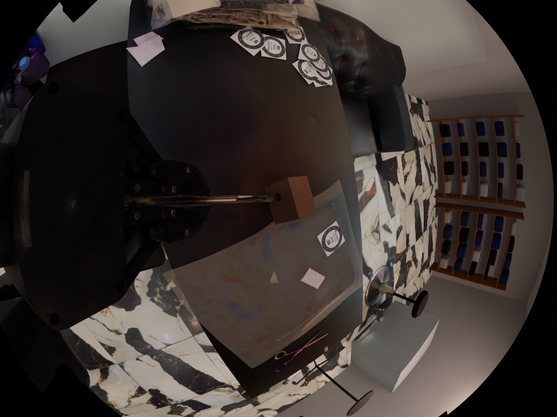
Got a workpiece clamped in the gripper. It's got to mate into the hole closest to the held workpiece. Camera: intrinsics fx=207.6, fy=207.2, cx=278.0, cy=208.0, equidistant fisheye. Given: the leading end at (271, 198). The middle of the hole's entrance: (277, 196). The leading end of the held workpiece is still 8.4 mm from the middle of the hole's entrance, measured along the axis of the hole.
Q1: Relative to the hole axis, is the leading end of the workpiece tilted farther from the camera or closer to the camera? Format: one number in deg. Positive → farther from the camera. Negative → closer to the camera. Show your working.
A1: If it were straight, the workpiece would be seen about 44° from end-on
It's seen about 51° from end-on
Its rear end leans 51 - 44 = 7° farther from the camera, so its leading end points closer to the camera
=> -7

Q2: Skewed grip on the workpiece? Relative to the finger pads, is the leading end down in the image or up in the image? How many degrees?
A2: Up, 3 degrees

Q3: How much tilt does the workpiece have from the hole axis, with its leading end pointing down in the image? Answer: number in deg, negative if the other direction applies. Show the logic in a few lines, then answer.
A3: Leading end at (271, 198)
50 mm back along its center line: (236, 199)
If it were straight, that would be at (241, 205)
The difference has a component of 6.9 px up in the image
At about 0.91 px/mm, that's 6.9 / 0.91 = 7.6 mm
Its rear end leans asin(7.6 / 50) = 9° that way, so its leading end points down in the image
=> 9

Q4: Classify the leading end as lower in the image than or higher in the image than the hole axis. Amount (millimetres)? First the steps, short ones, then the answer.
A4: Leading end at (271, 198), hole at (277, 196)
Gap along the axis ≈ 8.4 mm
Pushed straight in, it lands at (276, 197)
Its miss has a component of 0.2 px down in the image
Scale that way ≈ 0.78 px/mm
Offset = 0.2 / 0.78 = 0.3 mm
=> Lower, 0.3 mm
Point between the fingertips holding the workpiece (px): (199, 200)
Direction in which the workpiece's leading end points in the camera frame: [0.76, -0.05, 0.65]
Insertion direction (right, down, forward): [0.65, -0.18, 0.74]
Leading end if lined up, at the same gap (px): (273, 197)
